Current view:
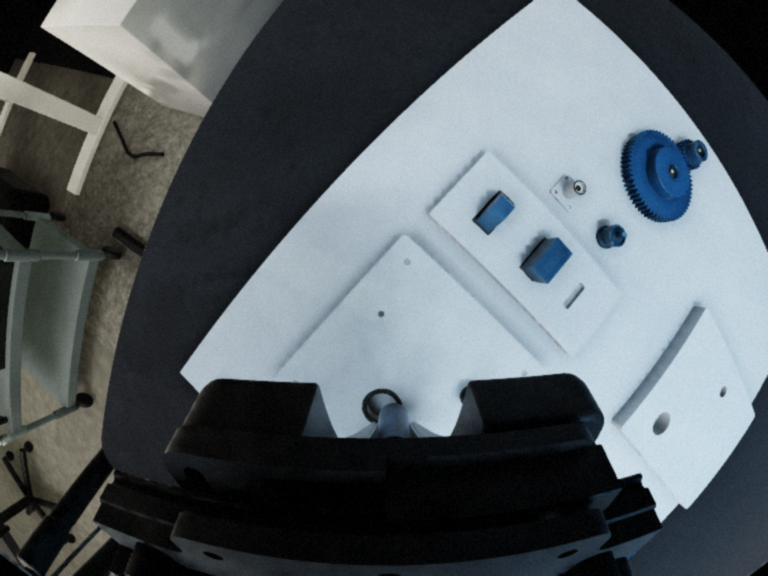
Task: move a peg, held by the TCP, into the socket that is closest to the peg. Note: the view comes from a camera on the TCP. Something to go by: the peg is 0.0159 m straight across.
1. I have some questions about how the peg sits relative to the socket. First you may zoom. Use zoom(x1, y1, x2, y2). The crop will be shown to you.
zoom(340, 350, 440, 450)
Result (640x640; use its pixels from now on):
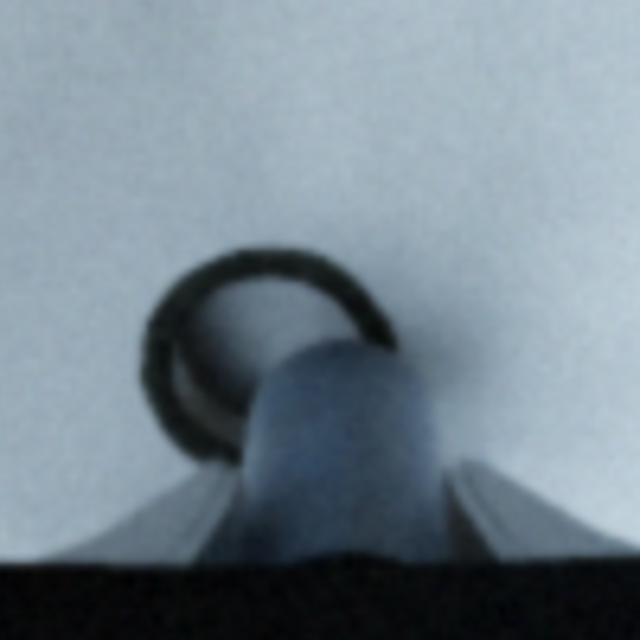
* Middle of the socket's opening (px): (269, 369)
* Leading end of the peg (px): (343, 426)
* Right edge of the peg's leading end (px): (438, 429)
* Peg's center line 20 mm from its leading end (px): (344, 508)
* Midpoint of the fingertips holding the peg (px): (335, 507)
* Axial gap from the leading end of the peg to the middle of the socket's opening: 3.9 mm
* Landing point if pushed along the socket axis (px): (343, 408)
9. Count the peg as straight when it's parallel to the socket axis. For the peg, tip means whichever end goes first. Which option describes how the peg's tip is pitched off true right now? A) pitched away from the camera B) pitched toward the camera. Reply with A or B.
A
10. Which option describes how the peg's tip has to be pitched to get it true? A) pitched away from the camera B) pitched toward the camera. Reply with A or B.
B
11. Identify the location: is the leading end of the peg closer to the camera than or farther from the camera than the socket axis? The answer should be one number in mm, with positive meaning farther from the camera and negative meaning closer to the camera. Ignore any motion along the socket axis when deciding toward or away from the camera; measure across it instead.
3.4
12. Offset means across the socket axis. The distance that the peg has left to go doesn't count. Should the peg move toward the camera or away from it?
toward
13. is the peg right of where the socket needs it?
yes
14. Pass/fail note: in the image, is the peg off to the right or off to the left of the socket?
Off to the right
